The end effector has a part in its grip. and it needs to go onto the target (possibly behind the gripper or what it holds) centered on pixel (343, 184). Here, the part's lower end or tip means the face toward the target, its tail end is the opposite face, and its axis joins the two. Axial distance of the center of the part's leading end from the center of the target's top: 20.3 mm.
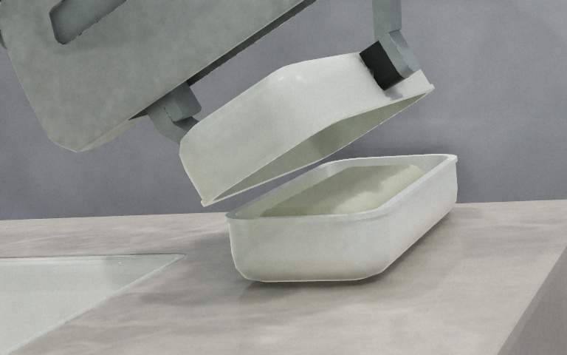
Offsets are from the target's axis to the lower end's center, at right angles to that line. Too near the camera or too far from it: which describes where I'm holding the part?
Too near the camera.
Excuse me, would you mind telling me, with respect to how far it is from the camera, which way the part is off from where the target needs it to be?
Too near the camera
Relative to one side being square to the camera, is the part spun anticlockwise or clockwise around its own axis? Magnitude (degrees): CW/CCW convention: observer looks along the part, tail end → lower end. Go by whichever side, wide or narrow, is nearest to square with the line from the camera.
Clockwise, 19°
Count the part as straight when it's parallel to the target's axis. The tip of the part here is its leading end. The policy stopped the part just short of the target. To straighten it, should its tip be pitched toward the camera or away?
Its tip should be pitched away from the camera.
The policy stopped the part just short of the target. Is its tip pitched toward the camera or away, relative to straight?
Its tip is pitched toward the camera.
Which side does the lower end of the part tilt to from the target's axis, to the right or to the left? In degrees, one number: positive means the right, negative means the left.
26
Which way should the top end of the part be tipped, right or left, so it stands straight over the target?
It should be tipped right.
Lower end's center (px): (330, 141)
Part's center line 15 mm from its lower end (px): (311, 110)
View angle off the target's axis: 82°
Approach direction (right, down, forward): [0.10, 0.99, 0.14]
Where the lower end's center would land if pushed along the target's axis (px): (334, 191)
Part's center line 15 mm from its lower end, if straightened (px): (326, 105)
